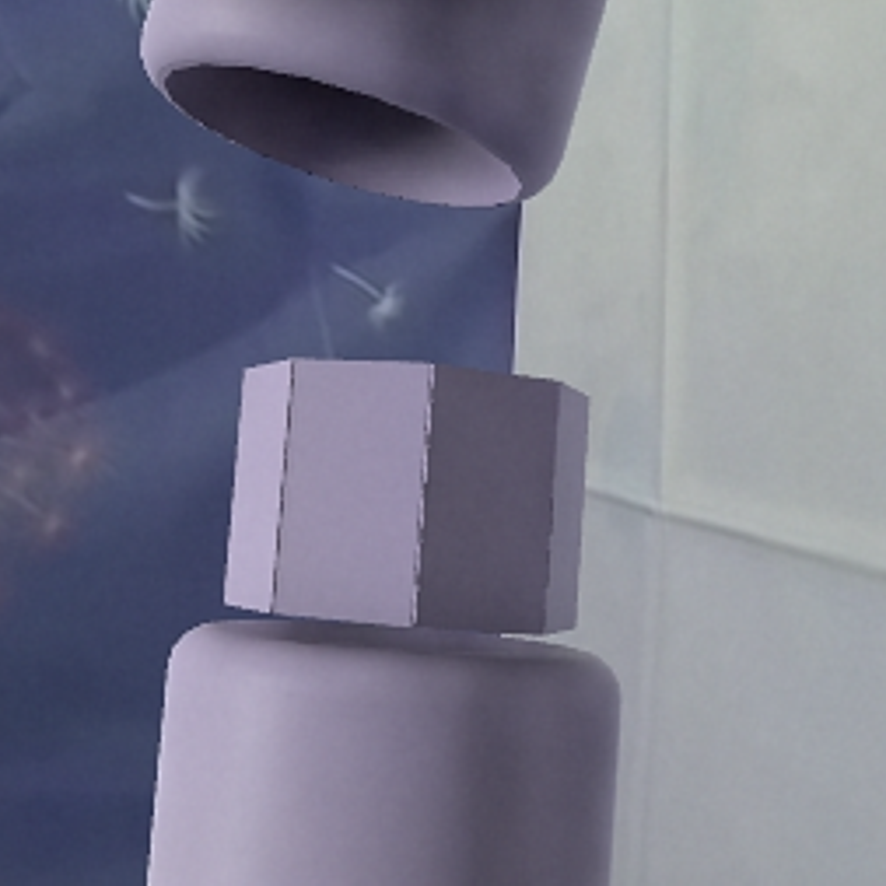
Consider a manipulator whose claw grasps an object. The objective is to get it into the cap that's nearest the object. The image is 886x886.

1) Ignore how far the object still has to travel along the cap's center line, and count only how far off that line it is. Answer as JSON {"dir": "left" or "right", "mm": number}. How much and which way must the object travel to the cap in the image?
{"dir": "left", "mm": 6.9}
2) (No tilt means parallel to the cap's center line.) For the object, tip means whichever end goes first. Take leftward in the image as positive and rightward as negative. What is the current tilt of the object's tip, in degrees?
11.2°
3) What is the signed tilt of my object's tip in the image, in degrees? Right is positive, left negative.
-11.2°
